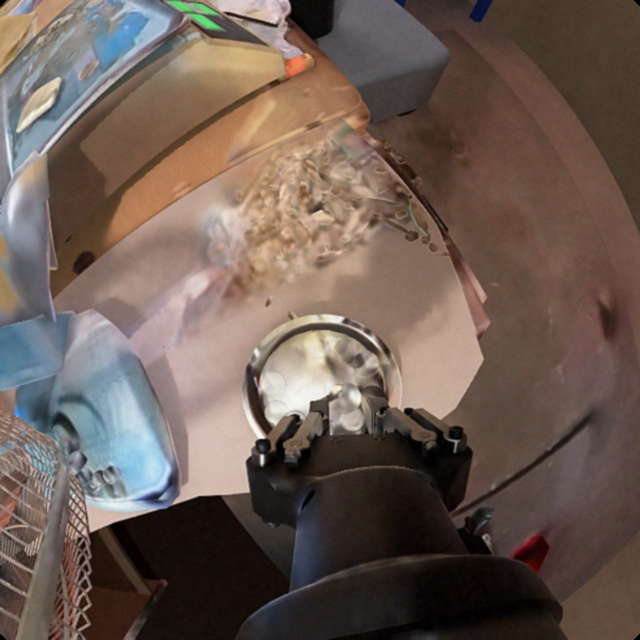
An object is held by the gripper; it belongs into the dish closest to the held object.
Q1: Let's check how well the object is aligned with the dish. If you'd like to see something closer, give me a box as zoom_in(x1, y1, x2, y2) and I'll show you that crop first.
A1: zoom_in(80, 200, 430, 550)
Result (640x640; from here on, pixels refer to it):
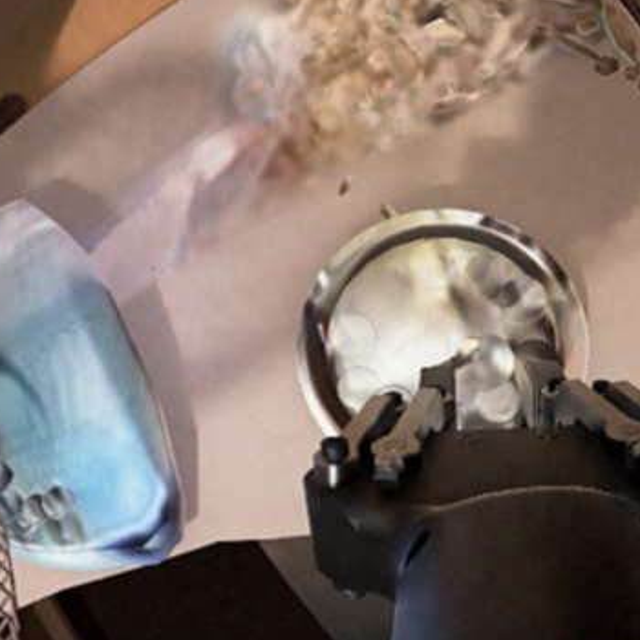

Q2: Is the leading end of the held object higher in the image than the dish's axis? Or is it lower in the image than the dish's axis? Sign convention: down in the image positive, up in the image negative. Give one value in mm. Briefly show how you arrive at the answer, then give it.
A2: Leading end at (483,362), dish at (442,358)
Gap along the axis ≈ 49.1 mm
Pushed straight in, it lands at (475,336)
Its miss has a component of 21.9 px up in the image
Scale that way ≈ 1.94 px/mm
Offset = 21.9 / 1.94 = 11.3 mm
=> -11.3

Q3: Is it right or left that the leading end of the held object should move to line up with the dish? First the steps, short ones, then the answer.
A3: Leading end at (483,362), dish at (442,358)
Gap along the axis ≈ 49.1 mm
Pushed straight in, it lands at (475,336)
Its miss has a component of 33.0 px right
Scale that way ≈ 2.01 px/mm
Offset = 33.0 / 2.01 = 16.4 mm
=> Left

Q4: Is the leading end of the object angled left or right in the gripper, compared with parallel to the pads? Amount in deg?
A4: Can't tell exactly from this view: probably between 46° left and 41° right. A closer look or another angle would help.

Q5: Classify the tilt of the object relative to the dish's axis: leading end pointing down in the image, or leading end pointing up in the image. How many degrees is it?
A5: Unclear from this view: somewhere between 20° up and 14° down. A closer look or another angle would help.
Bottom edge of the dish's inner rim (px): (442,481)
